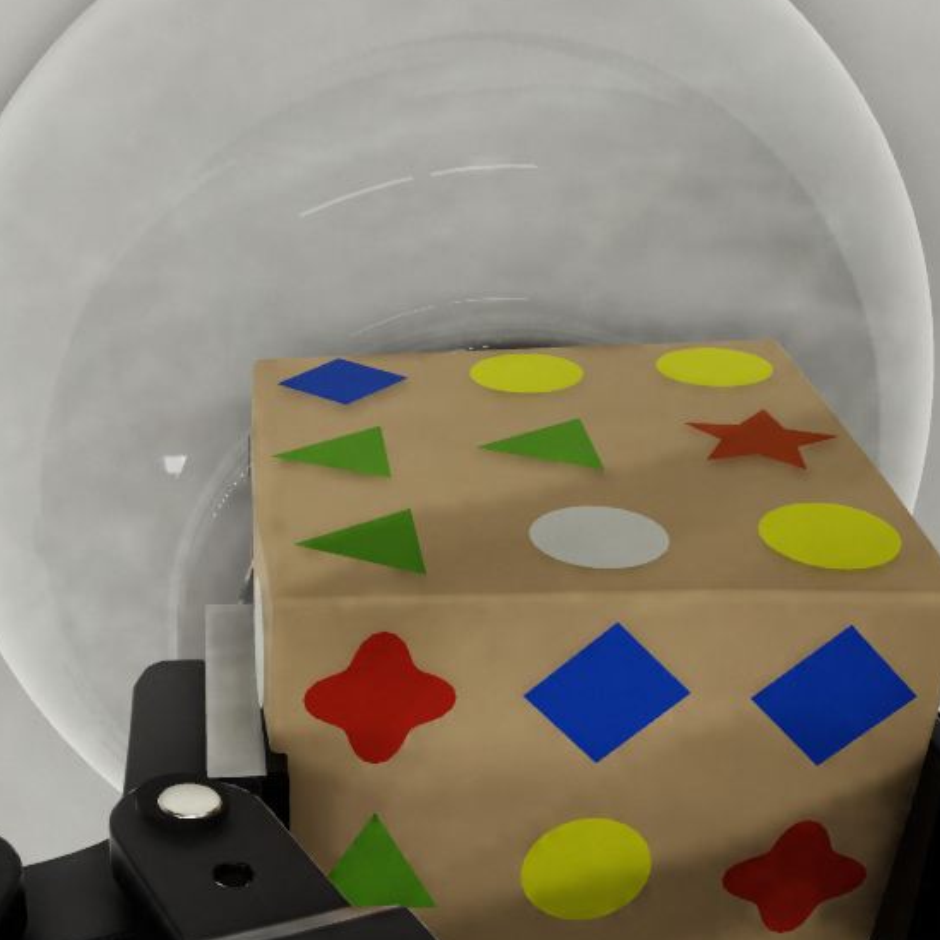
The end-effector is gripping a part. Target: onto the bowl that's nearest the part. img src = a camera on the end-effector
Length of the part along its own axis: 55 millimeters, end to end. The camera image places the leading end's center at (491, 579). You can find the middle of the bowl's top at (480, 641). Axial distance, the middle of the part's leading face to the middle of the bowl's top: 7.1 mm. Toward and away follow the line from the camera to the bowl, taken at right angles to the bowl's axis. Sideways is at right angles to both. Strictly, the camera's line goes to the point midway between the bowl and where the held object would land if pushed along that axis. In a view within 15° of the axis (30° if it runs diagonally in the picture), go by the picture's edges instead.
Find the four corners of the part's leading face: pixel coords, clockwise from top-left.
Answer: (250, 353), (774, 334), (696, 769), (257, 782)
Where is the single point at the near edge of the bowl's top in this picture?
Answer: (390, 363)
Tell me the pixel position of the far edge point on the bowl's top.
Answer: (554, 865)
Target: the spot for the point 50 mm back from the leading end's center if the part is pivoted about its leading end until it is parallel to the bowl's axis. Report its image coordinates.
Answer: (580, 842)
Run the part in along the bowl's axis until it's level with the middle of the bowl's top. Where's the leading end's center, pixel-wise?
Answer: (482, 550)
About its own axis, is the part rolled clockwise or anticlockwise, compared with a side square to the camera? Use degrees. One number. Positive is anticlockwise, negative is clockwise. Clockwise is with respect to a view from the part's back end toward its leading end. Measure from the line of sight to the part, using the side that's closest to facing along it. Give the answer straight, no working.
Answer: -19
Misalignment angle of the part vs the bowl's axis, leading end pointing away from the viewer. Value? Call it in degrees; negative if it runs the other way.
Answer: +1
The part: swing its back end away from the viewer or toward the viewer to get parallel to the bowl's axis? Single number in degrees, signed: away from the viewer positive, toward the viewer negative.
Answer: +1
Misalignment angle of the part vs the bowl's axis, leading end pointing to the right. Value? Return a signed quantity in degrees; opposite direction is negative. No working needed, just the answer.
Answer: +1
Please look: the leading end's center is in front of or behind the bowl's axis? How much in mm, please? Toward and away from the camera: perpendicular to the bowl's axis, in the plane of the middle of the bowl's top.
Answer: in front, 11.6 mm
